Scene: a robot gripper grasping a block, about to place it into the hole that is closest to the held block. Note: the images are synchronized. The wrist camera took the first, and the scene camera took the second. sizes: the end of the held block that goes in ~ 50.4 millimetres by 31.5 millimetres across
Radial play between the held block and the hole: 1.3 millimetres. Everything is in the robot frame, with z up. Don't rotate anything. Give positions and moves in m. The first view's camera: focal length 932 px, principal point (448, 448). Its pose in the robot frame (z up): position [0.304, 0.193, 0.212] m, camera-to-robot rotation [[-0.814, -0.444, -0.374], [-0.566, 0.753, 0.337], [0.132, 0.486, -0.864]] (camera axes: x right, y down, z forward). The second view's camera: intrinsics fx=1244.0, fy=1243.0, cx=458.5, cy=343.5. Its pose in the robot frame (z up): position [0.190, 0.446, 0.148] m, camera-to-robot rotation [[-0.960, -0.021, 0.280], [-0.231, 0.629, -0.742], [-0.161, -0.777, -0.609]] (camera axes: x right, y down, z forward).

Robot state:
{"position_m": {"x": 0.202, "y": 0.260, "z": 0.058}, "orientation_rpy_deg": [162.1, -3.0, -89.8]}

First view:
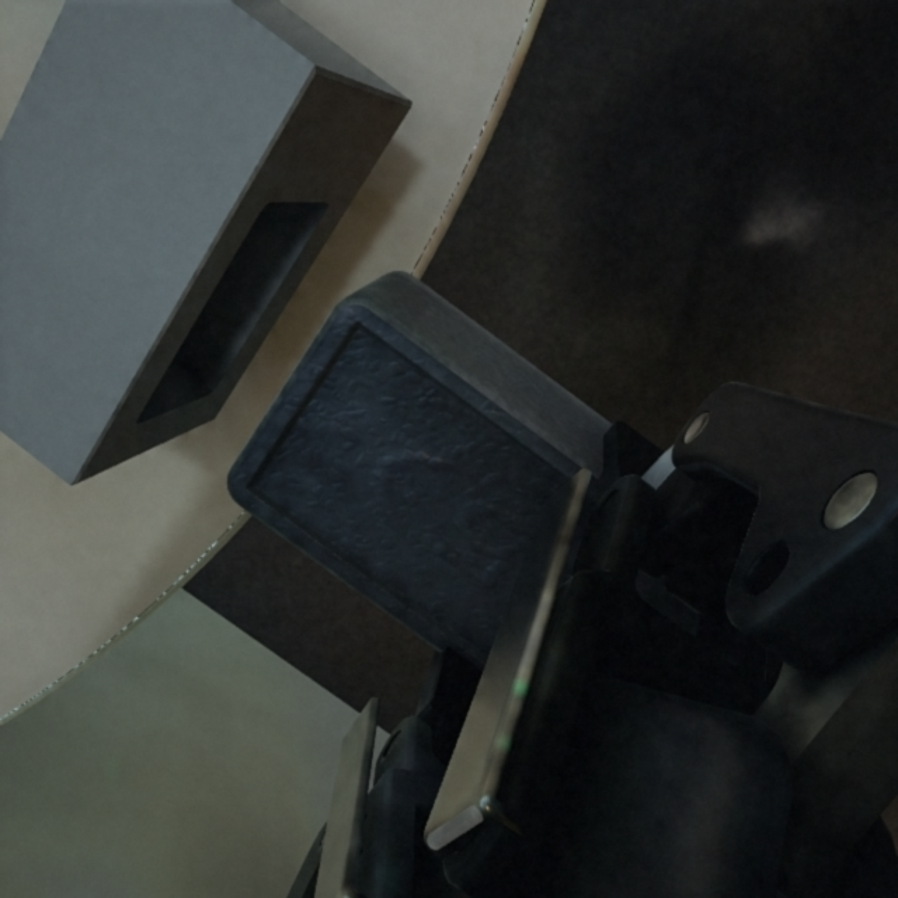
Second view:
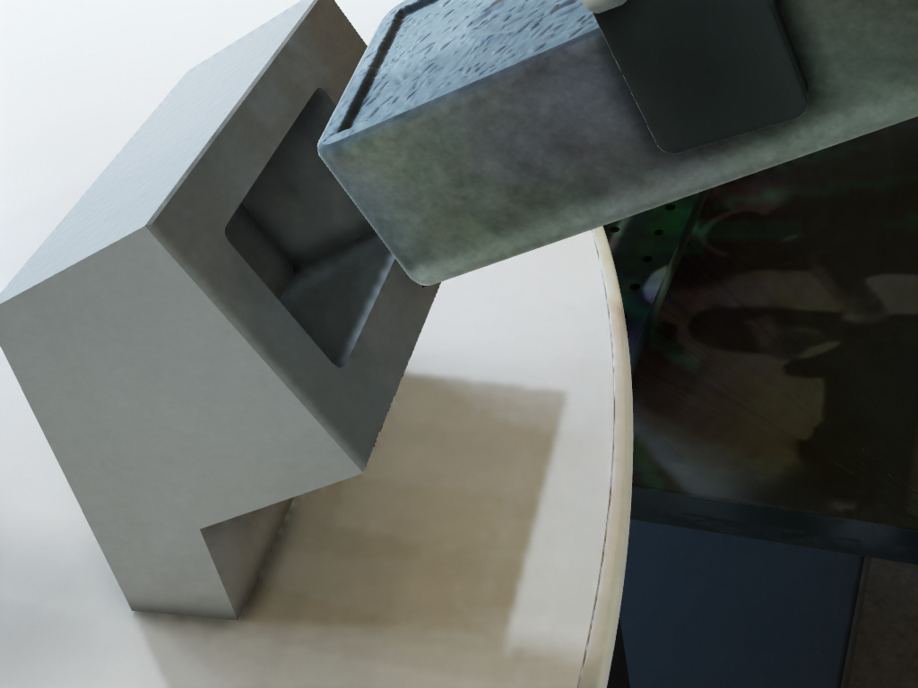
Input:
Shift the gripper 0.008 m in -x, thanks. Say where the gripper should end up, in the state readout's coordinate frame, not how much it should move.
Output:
{"x": 0.194, "y": 0.260, "z": 0.058}
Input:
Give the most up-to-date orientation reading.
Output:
[162.1, -3.0, -89.8]
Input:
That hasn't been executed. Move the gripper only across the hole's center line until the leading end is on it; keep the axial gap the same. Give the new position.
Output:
{"x": 0.199, "y": 0.261, "z": 0.052}
